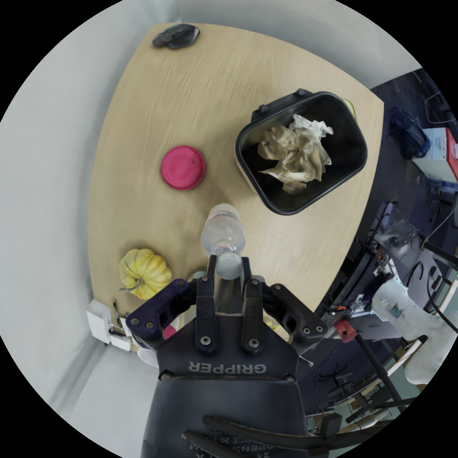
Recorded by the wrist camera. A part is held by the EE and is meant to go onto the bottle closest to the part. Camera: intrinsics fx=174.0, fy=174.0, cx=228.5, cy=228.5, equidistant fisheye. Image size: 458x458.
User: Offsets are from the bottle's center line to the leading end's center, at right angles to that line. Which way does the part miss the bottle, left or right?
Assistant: right

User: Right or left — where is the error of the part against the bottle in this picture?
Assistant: Right

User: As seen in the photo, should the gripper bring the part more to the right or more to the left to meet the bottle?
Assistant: It should bring it more to the left.
